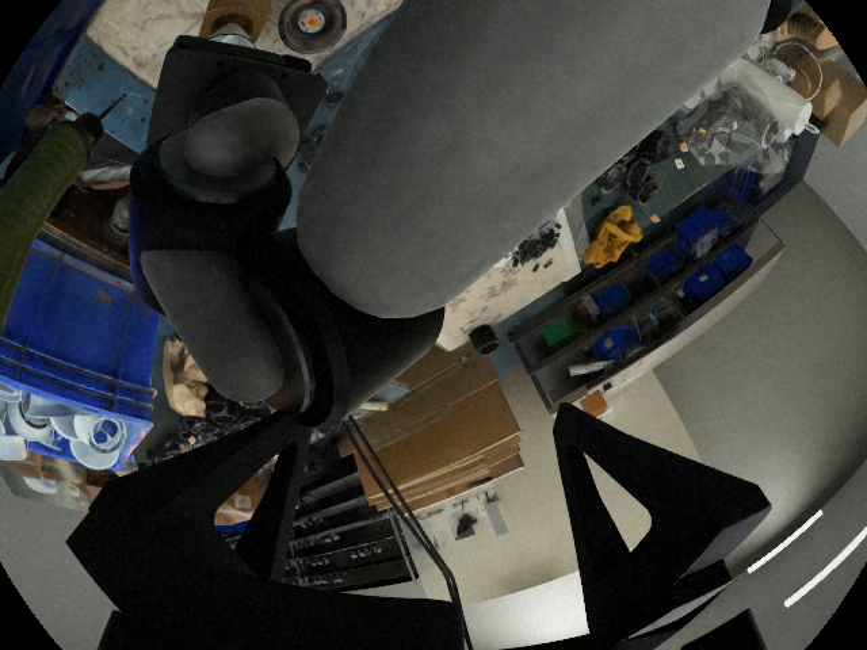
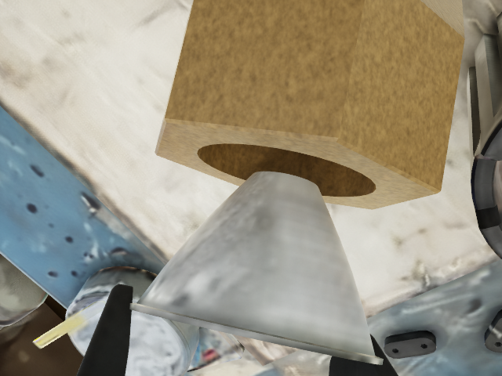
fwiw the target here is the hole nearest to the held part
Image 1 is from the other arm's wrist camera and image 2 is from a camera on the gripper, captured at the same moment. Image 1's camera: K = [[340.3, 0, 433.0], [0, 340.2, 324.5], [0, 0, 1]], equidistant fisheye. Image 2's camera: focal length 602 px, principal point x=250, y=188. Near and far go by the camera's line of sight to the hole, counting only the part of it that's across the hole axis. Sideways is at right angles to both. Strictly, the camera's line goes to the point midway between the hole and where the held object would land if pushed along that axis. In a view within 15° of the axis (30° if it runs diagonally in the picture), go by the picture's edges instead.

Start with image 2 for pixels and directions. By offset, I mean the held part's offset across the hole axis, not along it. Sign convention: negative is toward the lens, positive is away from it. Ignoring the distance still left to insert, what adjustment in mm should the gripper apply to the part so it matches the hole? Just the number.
1.6
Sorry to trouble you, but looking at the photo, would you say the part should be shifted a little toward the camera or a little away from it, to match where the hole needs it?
away
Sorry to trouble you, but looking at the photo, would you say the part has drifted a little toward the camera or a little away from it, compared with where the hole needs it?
toward
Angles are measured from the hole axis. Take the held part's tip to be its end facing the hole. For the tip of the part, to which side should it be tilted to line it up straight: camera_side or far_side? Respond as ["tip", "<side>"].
["tip", "camera_side"]
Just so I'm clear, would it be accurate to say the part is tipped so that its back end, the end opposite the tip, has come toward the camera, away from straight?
Yes
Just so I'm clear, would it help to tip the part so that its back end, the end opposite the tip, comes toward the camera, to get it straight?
No
